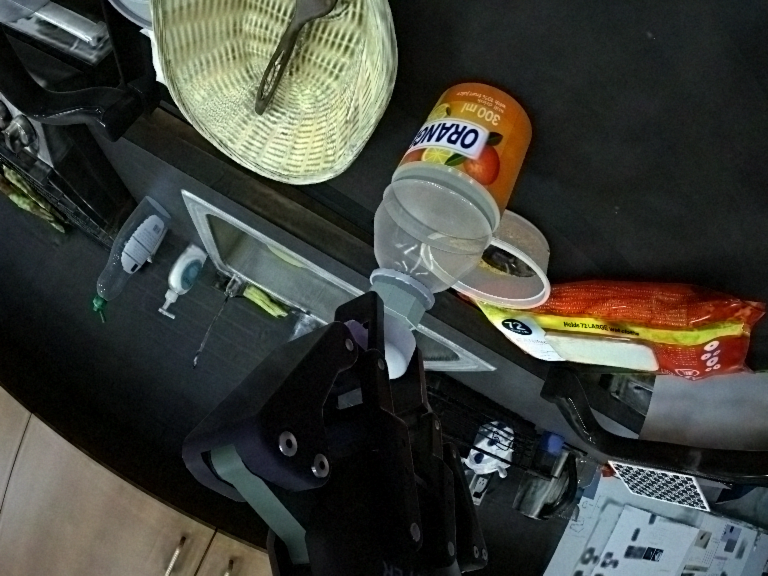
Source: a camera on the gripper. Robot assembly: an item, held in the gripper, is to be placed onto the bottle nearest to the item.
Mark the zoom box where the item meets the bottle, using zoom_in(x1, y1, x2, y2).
zoom_in(340, 290, 450, 400)
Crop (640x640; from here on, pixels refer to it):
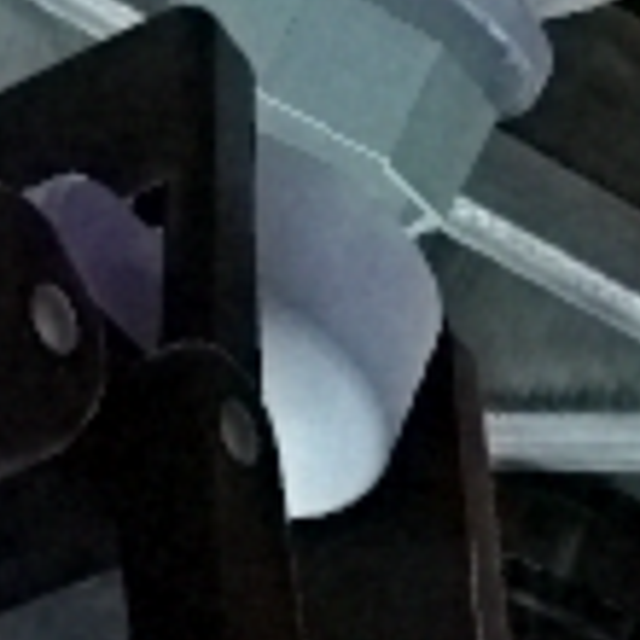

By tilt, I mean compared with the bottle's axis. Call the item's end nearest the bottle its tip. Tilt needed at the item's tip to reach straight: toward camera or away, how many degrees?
Toward, 23°

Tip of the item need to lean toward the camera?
Yes
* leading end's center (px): (236, 259)
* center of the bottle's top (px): (280, 156)
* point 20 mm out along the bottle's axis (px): (171, 379)
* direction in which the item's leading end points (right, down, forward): [0.35, -0.68, 0.65]
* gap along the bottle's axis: 9.1 mm
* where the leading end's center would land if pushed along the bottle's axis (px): (285, 159)
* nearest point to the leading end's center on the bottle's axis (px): (231, 257)
